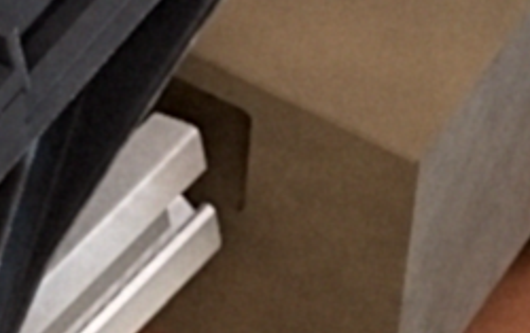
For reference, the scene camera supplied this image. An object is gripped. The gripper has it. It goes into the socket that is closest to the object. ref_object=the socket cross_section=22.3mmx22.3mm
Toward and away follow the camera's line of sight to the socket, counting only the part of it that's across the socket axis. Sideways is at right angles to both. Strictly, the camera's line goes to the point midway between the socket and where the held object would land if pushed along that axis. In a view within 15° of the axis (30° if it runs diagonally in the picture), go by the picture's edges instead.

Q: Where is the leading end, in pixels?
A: [146, 166]

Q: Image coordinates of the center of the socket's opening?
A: [175, 129]

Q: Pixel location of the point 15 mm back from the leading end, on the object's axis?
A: [78, 233]

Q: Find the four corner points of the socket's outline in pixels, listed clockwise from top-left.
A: [106, 42], [252, 113], [244, 214], [101, 144]

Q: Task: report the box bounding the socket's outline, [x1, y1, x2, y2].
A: [101, 42, 252, 214]

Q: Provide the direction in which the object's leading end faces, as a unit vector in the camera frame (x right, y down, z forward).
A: [0.60, -0.59, 0.54]

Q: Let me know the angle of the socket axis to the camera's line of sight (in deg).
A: 57.5°

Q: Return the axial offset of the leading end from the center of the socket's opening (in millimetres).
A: 7.5 mm

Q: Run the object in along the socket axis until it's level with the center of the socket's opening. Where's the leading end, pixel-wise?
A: [175, 128]

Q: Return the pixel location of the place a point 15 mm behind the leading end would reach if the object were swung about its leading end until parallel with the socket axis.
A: [87, 244]

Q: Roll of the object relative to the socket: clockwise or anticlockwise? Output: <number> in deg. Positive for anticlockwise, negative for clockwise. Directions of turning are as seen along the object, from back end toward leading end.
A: 16.7

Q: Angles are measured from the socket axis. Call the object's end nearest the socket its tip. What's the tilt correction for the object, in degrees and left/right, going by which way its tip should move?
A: 6.8° left

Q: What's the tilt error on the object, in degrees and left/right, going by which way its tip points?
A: 6.8° right

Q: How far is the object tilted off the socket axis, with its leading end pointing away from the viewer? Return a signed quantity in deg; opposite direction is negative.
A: 2.2

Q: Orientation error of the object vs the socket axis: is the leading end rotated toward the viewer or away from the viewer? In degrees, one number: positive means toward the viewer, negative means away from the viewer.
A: -2.2
